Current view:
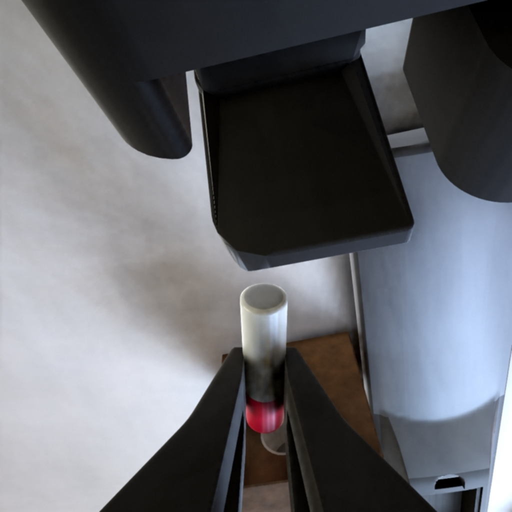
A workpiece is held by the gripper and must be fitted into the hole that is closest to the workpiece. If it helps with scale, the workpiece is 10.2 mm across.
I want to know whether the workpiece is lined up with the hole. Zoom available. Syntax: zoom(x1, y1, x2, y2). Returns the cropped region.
zoom(180, 340, 340, 500)
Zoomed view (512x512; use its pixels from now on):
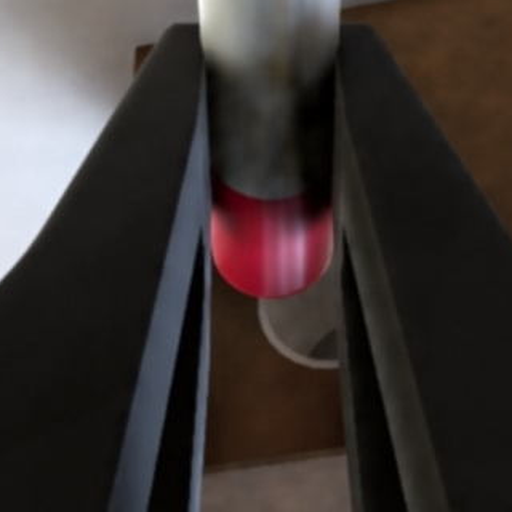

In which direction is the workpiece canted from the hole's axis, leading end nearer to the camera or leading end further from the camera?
Further

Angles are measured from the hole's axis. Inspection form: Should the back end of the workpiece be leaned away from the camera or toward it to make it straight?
The back end should be leaned 7° away from the camera.

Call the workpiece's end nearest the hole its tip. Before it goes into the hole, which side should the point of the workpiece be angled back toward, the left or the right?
It should be angled back toward the right.

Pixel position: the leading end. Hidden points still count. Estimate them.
(272, 255)

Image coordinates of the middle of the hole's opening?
(335, 293)

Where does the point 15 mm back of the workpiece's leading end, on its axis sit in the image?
(271, 141)

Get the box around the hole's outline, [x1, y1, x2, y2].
[266, 232, 407, 360]

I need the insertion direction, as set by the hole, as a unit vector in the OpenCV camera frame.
[0.25, 0.83, 0.50]

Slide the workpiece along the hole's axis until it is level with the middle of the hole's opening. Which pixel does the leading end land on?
(289, 301)

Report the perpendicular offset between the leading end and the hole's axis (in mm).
4 mm
